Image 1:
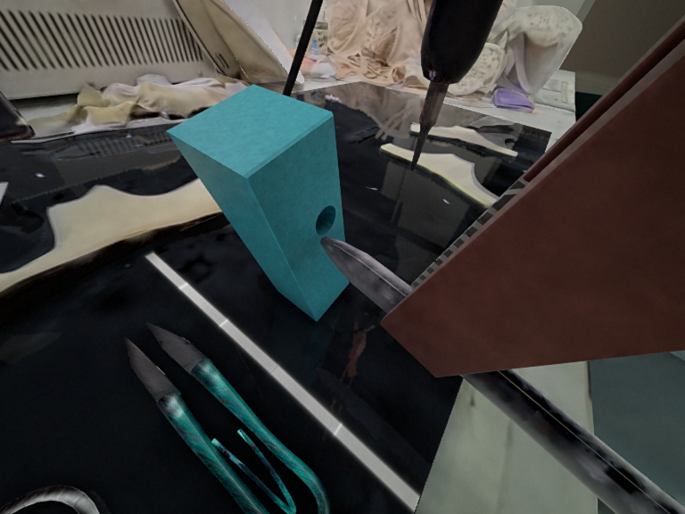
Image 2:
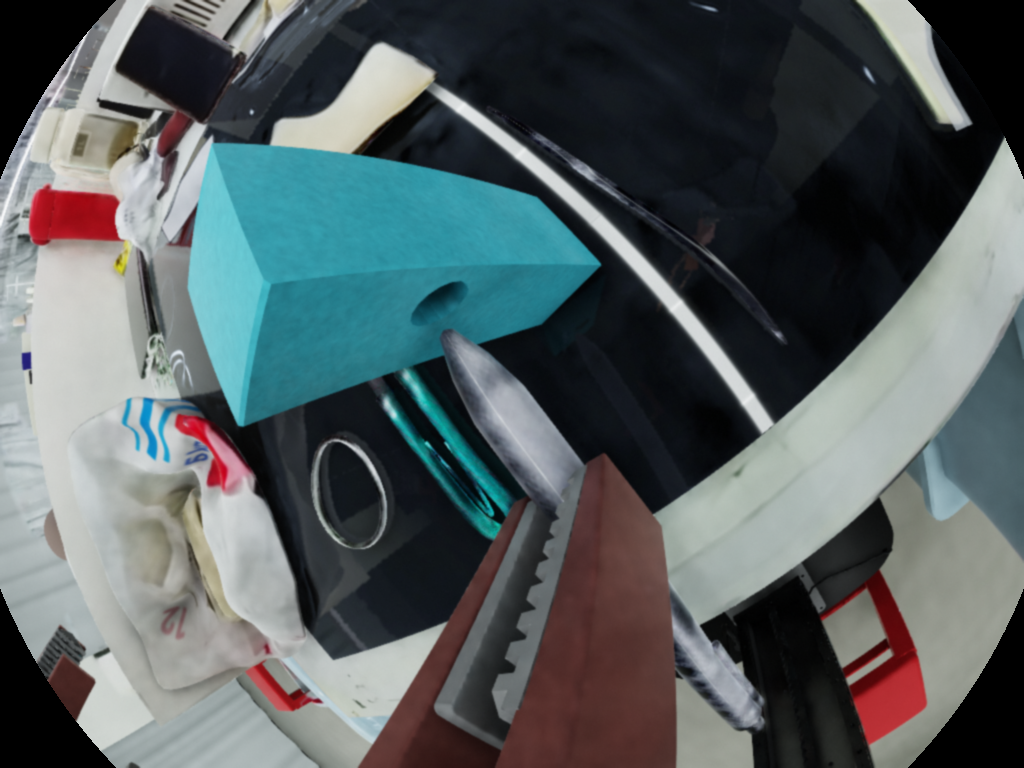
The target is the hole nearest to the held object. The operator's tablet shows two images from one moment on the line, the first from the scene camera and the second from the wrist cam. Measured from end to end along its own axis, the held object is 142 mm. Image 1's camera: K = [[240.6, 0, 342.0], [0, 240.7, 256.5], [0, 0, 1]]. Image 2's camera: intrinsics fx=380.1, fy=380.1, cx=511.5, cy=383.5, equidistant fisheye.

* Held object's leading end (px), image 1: [321, 238]
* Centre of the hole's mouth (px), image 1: [325, 220]
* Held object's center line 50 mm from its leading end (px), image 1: [451, 344]
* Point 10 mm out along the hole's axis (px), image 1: [349, 234]
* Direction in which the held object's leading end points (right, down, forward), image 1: [-0.73, -0.60, 0.32]
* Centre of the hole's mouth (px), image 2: [440, 304]
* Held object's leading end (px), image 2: [442, 329]
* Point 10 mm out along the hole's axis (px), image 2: [476, 351]
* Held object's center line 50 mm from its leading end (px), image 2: [610, 548]
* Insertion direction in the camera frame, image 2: [-0.61, -0.78, 0.13]
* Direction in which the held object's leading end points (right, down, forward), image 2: [-0.61, -0.80, 0.00]
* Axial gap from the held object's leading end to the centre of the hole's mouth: 1.7 mm
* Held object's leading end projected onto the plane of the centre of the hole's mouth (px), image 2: [437, 322]
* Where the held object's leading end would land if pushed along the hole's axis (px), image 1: [317, 236]
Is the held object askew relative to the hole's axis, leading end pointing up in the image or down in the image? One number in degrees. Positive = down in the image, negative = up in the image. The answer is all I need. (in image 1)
-6.9
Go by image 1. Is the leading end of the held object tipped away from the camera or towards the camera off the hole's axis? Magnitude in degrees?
Towards, 2.7 degrees
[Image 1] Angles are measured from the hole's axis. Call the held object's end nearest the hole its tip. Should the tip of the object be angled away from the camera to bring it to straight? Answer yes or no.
yes
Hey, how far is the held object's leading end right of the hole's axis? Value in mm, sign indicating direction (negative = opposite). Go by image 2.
-2.2
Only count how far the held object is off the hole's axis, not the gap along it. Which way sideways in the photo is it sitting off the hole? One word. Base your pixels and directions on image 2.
left
